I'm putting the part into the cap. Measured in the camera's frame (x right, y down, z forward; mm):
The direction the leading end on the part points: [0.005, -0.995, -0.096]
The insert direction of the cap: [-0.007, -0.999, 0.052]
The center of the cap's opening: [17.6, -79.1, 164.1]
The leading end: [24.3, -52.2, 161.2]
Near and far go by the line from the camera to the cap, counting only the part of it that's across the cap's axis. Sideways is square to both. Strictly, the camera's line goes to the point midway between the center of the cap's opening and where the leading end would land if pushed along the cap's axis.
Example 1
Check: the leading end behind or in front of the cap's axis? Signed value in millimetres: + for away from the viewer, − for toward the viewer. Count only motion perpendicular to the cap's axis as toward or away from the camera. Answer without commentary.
-0.6
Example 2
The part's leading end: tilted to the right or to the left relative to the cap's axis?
right
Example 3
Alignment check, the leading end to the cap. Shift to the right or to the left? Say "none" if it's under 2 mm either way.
left
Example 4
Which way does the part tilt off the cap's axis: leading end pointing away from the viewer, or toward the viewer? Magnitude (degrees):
toward, 8 deg
